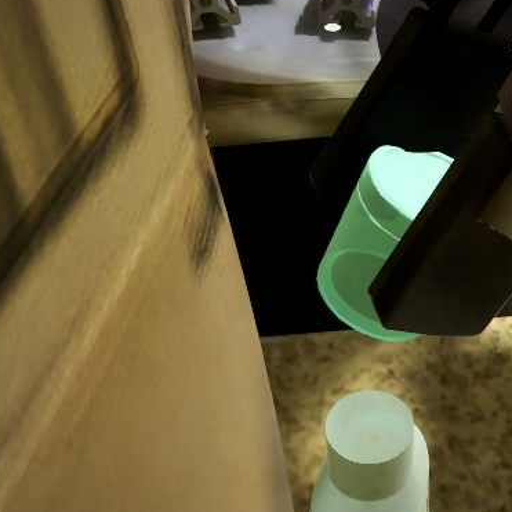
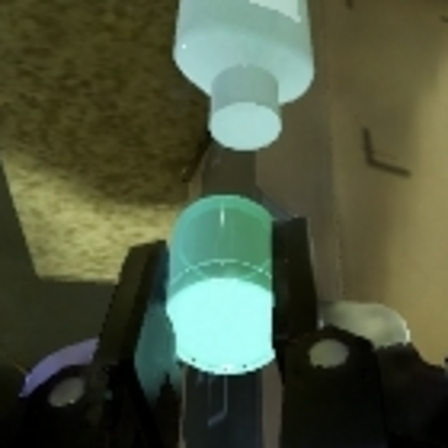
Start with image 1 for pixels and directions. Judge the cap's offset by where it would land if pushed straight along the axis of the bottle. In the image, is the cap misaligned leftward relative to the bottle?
No

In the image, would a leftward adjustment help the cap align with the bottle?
Yes

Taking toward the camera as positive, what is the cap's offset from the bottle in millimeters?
-4 mm

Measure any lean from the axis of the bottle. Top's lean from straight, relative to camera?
3° away from the camera.

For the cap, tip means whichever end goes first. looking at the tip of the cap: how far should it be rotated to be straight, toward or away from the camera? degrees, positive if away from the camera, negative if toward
+3°

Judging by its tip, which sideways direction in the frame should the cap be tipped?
Right
